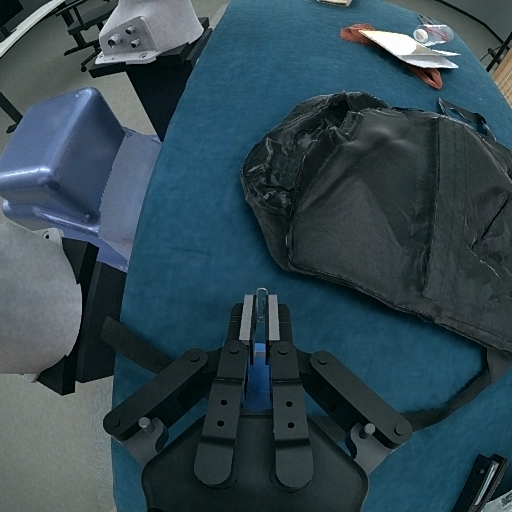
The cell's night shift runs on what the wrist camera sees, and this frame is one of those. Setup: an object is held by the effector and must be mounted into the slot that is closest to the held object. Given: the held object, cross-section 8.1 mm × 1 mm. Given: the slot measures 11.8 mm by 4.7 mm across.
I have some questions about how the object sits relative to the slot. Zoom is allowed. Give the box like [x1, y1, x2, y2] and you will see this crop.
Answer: [210, 280, 310, 380]
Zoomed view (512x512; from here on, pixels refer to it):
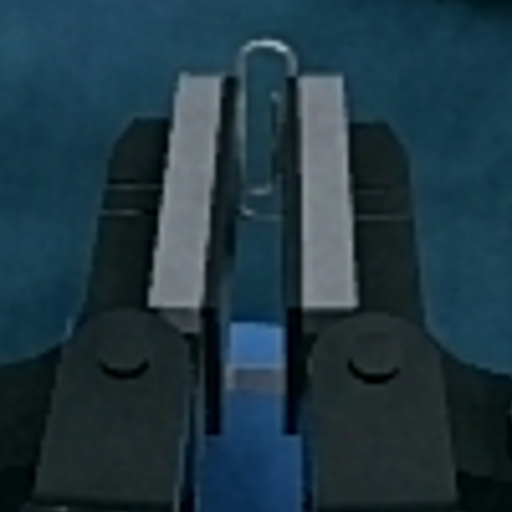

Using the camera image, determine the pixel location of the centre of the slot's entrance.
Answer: [271, 379]

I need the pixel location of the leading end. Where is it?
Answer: [261, 221]

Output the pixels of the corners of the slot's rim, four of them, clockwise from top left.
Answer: [230, 367], [313, 371], [313, 391], [228, 387]

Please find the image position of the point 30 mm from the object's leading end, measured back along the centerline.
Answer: [262, 40]

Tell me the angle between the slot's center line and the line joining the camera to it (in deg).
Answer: 51 degrees

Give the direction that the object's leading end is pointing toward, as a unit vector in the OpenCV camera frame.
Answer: [0.01, 0.85, 0.52]

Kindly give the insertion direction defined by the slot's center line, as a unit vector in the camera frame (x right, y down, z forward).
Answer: [-0.02, 0.95, 0.30]

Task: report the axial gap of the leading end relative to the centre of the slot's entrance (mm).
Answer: 28 mm

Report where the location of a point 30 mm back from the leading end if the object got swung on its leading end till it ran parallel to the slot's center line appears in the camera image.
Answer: [268, 8]

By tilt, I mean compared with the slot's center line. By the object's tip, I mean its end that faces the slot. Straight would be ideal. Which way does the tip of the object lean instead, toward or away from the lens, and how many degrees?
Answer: Away from the lens, 14°

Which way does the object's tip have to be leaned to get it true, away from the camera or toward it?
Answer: Toward

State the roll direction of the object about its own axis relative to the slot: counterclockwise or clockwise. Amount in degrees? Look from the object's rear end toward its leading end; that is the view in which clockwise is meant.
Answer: Hard to tell from this view: somewhere between 15 degrees clockwise and 18 degrees counterclockwise. I'd look again from closer, or from another side.

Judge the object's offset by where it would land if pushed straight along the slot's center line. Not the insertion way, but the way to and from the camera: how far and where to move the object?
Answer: 2 mm farther from the camera

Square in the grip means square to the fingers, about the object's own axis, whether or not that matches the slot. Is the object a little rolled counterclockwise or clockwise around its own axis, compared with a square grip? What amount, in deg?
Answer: Hard to tell from this view: somewhere between 15 degrees clockwise and 19 degrees counterclockwise. A closer look or another angle would help.

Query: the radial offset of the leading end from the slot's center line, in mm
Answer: 3 mm
